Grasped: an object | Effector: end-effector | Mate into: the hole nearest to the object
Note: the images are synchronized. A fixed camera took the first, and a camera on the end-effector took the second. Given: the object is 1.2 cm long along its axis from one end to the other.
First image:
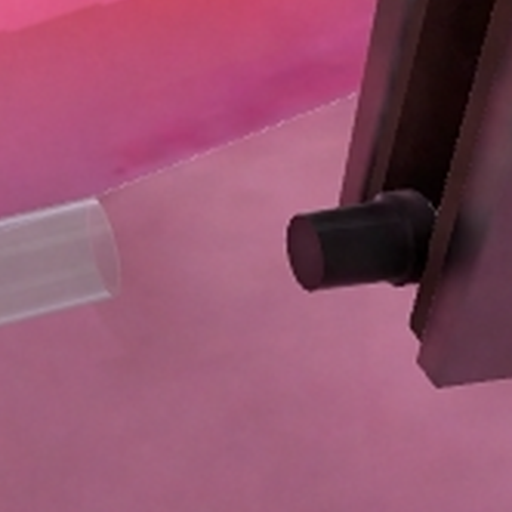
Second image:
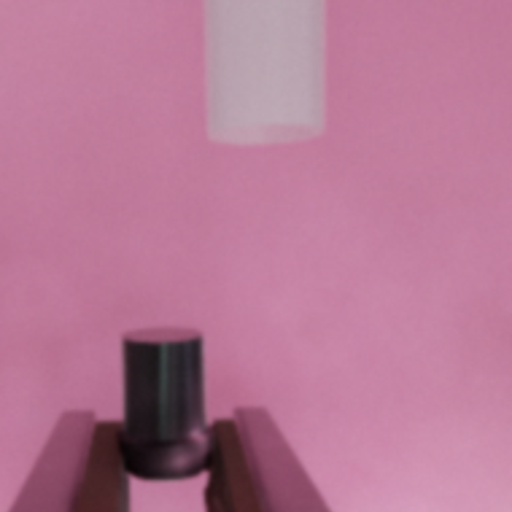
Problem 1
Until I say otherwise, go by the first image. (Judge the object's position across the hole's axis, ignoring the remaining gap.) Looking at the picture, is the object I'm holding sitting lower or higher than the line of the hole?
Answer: lower
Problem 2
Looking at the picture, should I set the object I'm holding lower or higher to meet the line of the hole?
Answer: higher
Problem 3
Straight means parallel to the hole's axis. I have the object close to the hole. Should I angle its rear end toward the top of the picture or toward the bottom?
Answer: Top
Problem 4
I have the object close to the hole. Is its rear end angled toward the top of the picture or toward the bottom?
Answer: Bottom
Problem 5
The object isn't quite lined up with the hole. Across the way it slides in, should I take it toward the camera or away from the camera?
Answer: away
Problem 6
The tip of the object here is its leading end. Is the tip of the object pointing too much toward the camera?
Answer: Yes
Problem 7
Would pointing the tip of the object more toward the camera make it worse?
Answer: Yes
